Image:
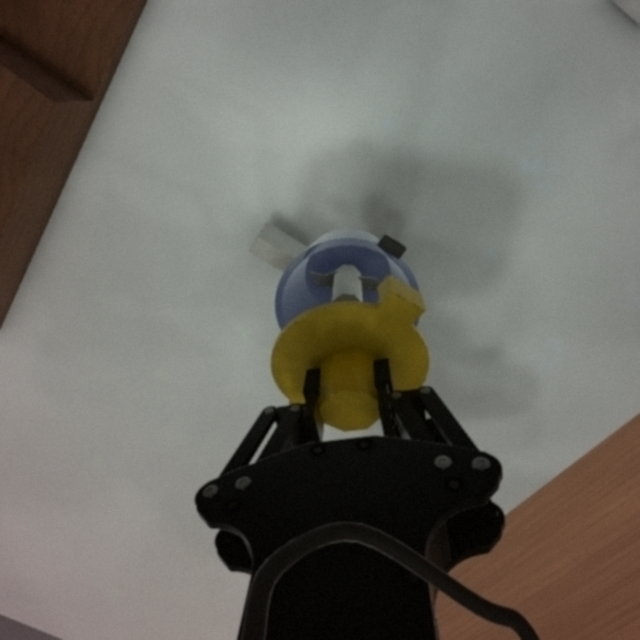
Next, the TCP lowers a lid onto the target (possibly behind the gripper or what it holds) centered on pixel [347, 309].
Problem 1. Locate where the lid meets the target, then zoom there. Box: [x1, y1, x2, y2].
[170, 120, 510, 460]
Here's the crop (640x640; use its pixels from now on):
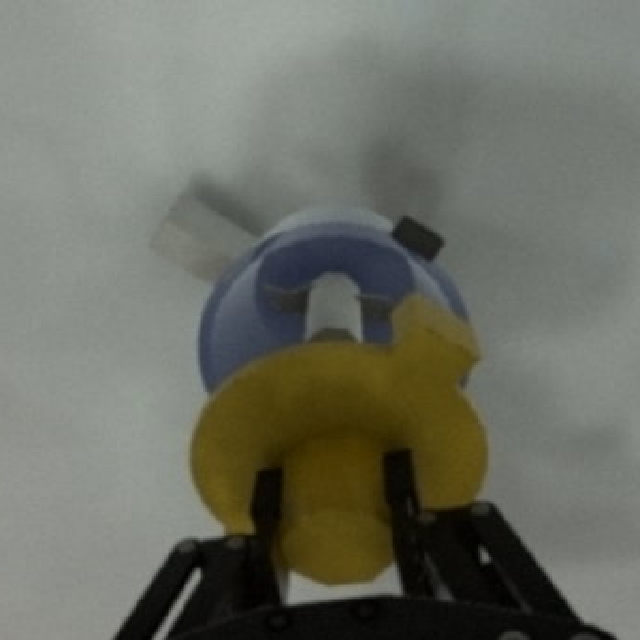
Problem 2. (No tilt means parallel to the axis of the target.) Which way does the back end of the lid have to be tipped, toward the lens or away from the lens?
Toward the lens
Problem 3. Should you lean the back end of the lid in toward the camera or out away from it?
toward
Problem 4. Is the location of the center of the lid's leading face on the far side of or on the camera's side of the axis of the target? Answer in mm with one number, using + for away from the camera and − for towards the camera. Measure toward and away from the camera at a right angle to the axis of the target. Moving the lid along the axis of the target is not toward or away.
15.6
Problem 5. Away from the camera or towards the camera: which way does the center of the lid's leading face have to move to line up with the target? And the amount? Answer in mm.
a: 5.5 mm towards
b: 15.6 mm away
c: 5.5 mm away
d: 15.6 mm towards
d
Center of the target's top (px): [334, 357]
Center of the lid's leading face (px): [336, 433]
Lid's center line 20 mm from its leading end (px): [338, 493]
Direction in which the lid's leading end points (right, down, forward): [0.03, -0.62, 0.78]
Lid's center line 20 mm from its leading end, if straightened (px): [336, 479]
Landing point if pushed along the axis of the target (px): [336, 412]
